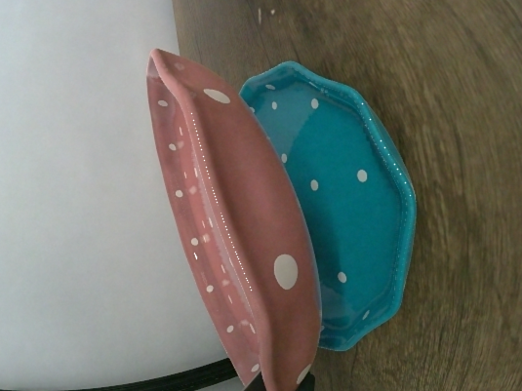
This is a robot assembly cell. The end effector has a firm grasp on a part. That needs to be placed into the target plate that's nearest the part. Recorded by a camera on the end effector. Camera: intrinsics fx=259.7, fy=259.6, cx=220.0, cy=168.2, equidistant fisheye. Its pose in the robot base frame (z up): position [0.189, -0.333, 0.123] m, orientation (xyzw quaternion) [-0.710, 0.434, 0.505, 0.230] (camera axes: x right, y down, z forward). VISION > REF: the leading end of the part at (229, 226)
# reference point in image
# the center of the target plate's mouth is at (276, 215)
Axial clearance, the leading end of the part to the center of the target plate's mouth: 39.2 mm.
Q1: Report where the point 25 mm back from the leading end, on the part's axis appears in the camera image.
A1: (188, 239)

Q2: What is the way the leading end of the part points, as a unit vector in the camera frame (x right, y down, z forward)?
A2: [0.93, -0.26, 0.27]

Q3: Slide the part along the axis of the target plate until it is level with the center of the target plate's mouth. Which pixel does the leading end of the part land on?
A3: (284, 213)

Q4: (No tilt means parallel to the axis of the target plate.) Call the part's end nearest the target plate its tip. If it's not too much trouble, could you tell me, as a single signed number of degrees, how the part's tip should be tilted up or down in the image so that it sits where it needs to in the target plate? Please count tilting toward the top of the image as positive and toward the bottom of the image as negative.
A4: -6°

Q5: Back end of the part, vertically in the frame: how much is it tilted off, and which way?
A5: 6°, down

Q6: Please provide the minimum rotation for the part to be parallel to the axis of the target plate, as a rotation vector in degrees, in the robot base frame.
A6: [1, 11, 0]

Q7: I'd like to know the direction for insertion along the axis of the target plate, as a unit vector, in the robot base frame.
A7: [0.00, 0.00, -1.00]

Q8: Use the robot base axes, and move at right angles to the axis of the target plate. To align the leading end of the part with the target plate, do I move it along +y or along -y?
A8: +y

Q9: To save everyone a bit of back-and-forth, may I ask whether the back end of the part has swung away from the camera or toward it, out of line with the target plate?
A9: Away

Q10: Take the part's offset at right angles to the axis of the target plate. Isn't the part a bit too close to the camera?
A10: Yes

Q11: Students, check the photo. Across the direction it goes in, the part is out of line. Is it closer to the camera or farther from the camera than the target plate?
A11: Closer

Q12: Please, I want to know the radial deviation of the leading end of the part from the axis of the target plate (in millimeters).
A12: 10.0 mm
